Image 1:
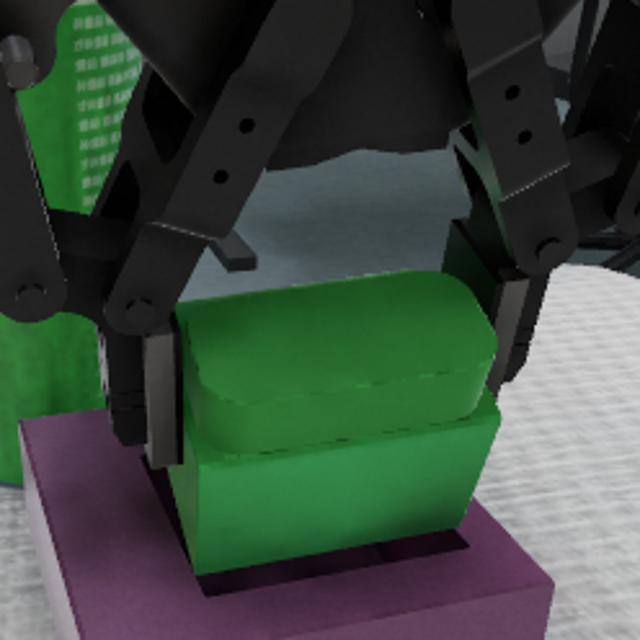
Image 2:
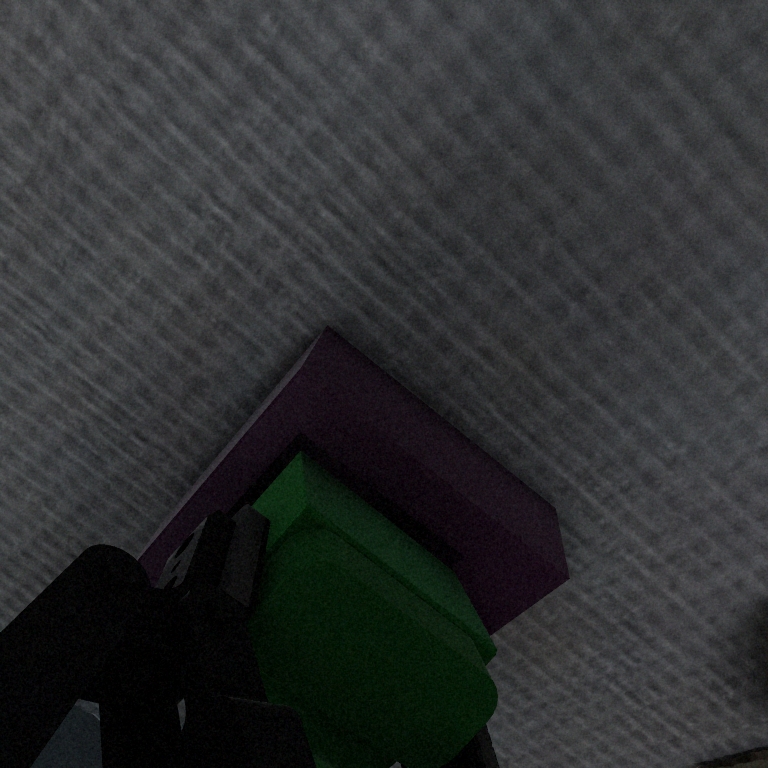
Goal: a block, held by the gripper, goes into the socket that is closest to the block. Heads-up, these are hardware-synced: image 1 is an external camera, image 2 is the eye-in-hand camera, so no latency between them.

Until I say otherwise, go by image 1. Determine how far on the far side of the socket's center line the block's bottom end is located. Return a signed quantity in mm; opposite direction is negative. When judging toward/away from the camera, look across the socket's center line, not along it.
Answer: 0
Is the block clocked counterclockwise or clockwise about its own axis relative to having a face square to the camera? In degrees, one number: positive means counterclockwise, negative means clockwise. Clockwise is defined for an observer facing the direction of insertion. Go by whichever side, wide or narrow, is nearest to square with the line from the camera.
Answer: +23
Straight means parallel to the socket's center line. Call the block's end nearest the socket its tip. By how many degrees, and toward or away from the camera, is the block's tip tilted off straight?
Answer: 21 degrees, away from the camera.
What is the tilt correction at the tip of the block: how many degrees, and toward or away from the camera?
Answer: 21° toward the camera
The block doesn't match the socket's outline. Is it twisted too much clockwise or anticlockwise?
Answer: clockwise
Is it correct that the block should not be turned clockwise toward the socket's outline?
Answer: Yes
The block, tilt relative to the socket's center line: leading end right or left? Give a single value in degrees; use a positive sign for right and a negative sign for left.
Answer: -4
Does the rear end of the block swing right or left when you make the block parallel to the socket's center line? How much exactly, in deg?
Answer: Left, 4°
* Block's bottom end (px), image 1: [293, 446]
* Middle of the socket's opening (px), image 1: [293, 498]
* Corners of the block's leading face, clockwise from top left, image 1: [143, 375], [375, 339], [461, 526], [194, 576]
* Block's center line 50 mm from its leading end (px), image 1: [317, 293]
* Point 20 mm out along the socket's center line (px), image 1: [296, 426]
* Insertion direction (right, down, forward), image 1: [0.01, 0.87, 0.49]
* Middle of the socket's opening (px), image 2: [324, 553]
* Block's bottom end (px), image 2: [314, 588]
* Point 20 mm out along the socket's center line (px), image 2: [309, 601]
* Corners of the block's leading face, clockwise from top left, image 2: [300, 450], [455, 572], [327, 713], [163, 605]
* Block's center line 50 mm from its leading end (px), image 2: [328, 711]
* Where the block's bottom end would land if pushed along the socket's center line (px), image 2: [325, 554]
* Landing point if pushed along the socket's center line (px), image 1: [290, 497]
